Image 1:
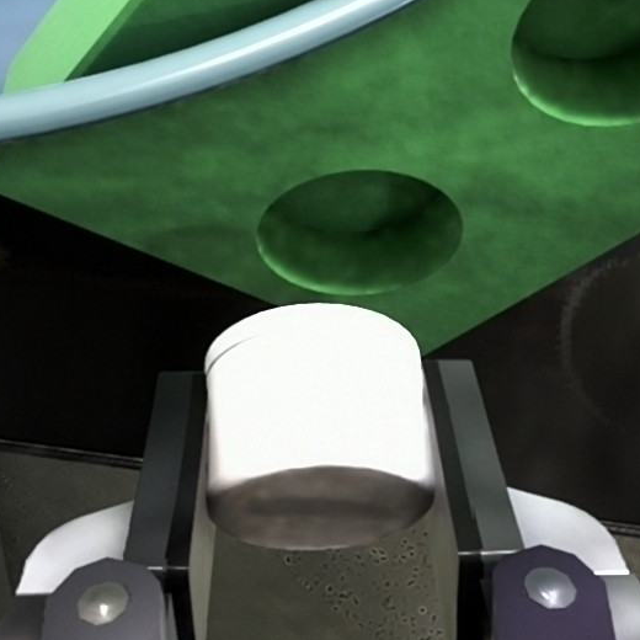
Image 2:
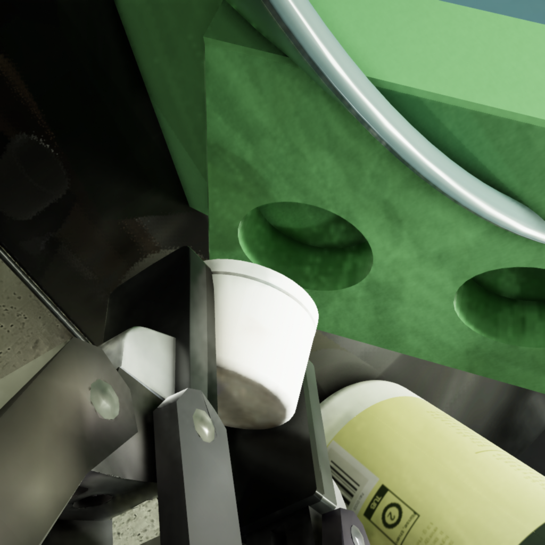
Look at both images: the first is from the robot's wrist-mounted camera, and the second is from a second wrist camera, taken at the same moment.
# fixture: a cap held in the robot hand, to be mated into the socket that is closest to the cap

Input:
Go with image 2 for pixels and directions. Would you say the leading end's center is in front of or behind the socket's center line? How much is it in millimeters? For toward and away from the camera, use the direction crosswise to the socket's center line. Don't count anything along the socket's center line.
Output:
3.6 mm in front

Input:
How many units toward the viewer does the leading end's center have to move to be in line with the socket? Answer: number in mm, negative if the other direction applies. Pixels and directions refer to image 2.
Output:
-3.6

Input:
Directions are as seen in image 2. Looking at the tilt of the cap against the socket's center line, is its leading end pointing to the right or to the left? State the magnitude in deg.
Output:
1.0° left

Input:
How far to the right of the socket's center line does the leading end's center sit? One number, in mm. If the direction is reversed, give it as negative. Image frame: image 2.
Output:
-8.1
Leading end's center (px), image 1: (312, 362)
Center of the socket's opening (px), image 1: (360, 238)
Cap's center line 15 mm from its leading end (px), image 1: (318, 458)
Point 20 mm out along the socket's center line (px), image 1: (369, 348)
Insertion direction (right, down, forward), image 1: [-0.04, -0.79, 0.61]
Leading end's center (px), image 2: (247, 302)
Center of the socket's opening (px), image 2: (304, 249)
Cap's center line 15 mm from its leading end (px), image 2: (227, 364)
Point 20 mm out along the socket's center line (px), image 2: (281, 321)
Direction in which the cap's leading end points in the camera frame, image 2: [0.26, -0.80, 0.54]
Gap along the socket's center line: 20.1 mm
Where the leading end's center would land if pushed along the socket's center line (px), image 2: (273, 230)
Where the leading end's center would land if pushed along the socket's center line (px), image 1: (307, 251)
